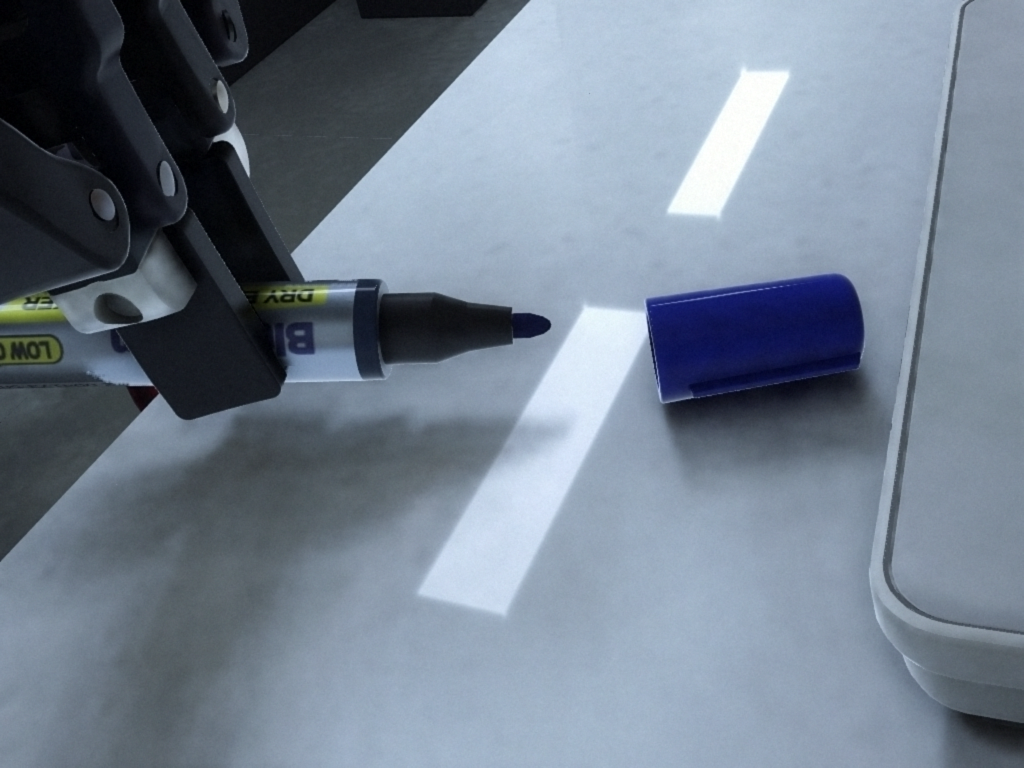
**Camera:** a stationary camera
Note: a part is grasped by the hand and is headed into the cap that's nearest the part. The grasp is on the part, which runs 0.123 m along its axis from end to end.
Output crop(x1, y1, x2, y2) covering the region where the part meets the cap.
crop(380, 160, 700, 480)
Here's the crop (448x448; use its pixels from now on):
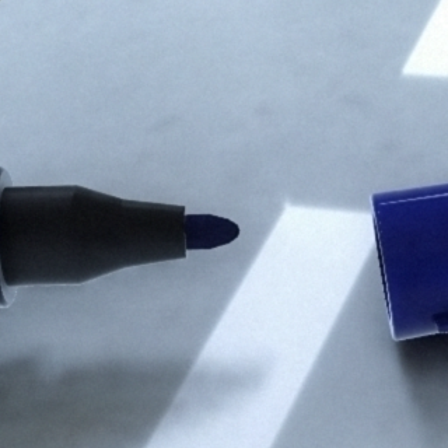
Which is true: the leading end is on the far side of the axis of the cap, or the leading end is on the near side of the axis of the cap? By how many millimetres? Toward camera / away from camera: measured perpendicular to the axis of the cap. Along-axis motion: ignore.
Hard to tell from this view: somewhere between 3 mm to the near side and 15 mm to the far side. A closer look or another angle would help.
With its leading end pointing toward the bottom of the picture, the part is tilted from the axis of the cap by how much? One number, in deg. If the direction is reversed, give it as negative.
+7.9
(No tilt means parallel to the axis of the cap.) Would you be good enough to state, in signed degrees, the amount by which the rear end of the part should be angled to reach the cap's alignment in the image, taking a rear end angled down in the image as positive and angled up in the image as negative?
+7.9°
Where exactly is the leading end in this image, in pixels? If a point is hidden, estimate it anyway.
(240, 230)
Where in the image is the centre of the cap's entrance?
(381, 267)
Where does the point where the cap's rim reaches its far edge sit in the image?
(379, 266)
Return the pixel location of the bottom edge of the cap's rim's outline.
(390, 321)
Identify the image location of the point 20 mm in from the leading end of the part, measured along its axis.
(86, 234)
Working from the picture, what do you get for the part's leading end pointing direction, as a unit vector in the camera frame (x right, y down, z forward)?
[1.00, -0.02, -0.07]
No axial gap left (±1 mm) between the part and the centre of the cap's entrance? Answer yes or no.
No
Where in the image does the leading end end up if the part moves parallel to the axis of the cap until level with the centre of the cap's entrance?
(370, 209)
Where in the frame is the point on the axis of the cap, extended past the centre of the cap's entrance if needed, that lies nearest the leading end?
(247, 289)
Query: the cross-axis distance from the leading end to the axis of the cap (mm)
9
